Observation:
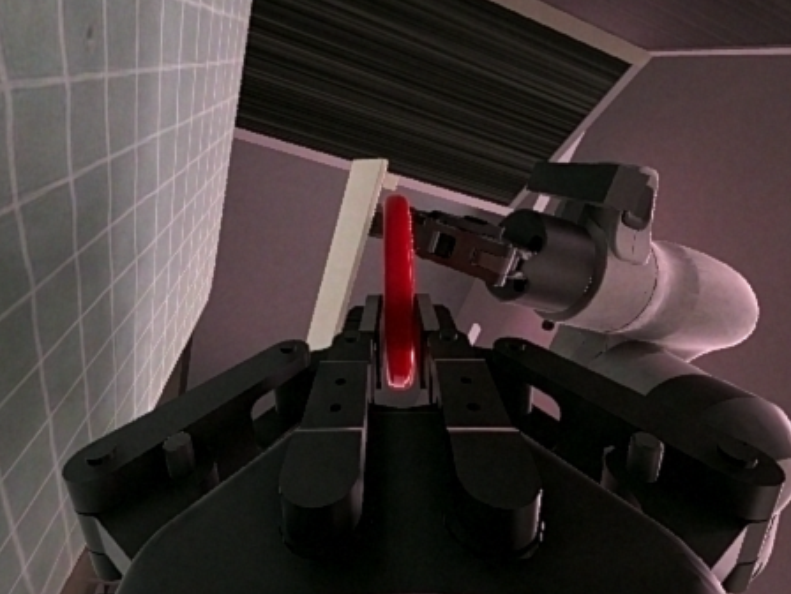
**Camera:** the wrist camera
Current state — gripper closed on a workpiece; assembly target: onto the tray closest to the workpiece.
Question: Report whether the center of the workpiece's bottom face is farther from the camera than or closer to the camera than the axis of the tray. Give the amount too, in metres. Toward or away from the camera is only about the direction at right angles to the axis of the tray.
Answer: Can't tell exactly from this view: somewhere between 0.0400 m closer and 0.0110 m closer. A closer look or another angle would help.
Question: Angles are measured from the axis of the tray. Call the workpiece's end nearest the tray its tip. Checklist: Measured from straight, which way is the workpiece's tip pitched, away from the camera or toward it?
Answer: The tip is pitched 18° away from the camera.
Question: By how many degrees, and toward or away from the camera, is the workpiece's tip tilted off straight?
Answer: 18 degrees, away from the camera.
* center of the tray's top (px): (337, 280)
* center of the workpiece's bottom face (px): (386, 290)
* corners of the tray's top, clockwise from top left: (358, 156), (389, 161), (309, 444), (308, 345)
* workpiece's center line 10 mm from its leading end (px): (405, 290)
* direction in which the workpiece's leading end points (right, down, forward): [-1.00, 0.02, 0.05]
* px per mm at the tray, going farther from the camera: 0.3
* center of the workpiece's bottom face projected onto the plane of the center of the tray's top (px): (346, 282)
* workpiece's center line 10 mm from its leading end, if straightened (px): (403, 294)
